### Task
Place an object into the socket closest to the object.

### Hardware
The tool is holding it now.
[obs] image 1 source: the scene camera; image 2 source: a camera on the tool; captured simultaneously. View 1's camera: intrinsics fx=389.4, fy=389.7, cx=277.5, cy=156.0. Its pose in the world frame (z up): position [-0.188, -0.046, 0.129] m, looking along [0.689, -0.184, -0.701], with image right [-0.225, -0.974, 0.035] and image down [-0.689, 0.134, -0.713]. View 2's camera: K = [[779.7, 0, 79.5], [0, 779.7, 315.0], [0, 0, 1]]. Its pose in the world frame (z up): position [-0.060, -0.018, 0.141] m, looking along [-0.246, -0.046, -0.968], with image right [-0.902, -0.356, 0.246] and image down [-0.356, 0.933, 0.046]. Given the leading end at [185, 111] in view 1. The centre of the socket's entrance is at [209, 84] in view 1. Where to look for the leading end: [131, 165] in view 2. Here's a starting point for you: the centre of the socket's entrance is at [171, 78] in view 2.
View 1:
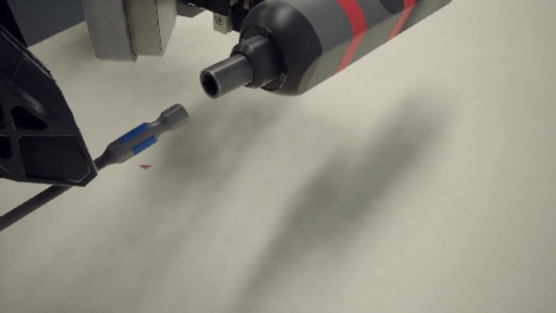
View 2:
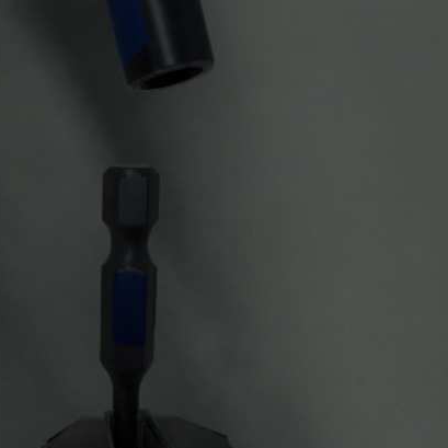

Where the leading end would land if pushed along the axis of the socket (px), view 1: [203, 101]
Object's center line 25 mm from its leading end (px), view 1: [116, 153]
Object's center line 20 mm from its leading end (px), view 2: [127, 321]
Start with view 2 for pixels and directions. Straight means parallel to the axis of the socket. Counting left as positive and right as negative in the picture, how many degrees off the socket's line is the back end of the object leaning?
16°
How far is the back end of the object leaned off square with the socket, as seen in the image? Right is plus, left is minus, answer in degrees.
-16°
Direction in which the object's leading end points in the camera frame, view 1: [0.78, -0.55, 0.29]
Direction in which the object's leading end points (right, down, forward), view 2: [0.01, -0.96, -0.27]
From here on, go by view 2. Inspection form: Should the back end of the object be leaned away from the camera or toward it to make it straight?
The back end should be leaned 11° toward the camera.
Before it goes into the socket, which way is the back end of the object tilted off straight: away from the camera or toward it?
The back end is tilted 11° away from the camera.
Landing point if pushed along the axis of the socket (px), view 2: [116, 104]
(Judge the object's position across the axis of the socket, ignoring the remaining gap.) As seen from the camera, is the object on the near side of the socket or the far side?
far
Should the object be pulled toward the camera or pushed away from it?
pulled
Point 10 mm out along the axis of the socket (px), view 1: [184, 97]
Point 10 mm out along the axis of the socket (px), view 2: [191, 165]
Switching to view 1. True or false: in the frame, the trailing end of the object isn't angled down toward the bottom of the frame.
False
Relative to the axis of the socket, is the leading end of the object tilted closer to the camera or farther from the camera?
Closer
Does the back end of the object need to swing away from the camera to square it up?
No
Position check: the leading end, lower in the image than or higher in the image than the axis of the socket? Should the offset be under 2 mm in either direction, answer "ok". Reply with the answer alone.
Lower
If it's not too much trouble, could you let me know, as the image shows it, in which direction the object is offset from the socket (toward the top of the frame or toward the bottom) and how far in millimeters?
Toward the bottom of the frame, 4 mm
